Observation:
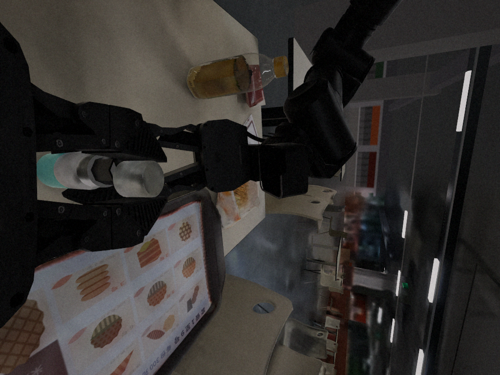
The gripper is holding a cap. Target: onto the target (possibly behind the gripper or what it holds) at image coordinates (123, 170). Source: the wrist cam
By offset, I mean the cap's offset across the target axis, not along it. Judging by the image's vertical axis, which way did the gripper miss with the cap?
Down
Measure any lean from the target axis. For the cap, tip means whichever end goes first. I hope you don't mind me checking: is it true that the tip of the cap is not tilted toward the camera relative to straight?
No
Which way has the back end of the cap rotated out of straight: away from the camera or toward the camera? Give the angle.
Away from the camera, 13°
